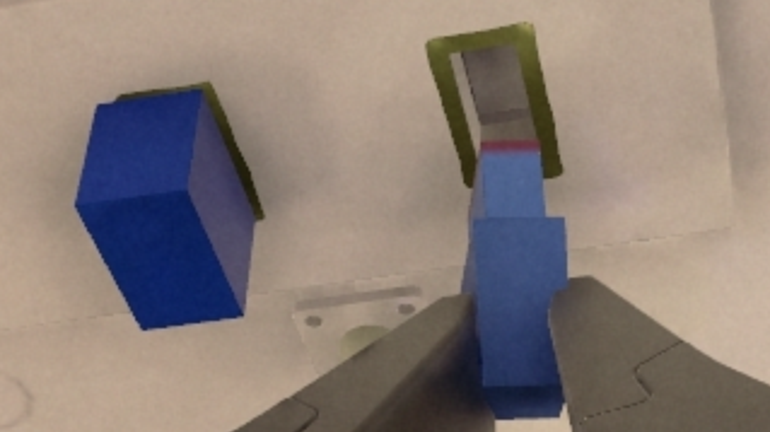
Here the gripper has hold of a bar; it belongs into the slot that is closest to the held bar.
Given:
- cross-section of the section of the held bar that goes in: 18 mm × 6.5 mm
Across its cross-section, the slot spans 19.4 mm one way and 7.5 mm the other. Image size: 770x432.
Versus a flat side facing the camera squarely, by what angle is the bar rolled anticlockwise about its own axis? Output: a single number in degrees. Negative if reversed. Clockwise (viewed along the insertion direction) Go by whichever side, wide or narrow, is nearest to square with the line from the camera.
-8
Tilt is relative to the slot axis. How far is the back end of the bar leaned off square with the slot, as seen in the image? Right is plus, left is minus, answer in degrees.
3°
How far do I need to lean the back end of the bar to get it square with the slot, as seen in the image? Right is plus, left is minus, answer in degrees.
-3°
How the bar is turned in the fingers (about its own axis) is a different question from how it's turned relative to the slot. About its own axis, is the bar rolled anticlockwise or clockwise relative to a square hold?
clockwise
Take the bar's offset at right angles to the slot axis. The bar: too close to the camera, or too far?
Too far
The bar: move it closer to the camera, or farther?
Closer
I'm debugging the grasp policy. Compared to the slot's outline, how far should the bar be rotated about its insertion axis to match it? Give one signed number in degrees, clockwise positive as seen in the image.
-15°
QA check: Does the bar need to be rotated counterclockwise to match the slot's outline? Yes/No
Yes
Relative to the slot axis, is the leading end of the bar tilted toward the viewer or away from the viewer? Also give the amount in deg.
toward, 16°
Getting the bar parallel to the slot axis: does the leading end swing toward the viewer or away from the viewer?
away
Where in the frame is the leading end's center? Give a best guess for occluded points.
[501, 181]
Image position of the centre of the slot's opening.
[497, 112]
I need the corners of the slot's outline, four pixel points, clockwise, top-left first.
[446, 53], [515, 42], [544, 167], [480, 177]
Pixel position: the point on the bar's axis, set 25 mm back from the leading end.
[520, 392]
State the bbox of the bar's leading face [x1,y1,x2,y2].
[466, 140, 539, 219]
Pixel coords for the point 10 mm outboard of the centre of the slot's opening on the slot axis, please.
[499, 176]
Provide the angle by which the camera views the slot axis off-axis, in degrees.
43°
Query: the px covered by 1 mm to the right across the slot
9.0
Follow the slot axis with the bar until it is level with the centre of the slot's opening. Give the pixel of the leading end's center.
[500, 149]
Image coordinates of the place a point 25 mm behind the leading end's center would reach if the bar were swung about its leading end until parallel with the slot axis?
[508, 359]
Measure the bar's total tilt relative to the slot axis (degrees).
16°
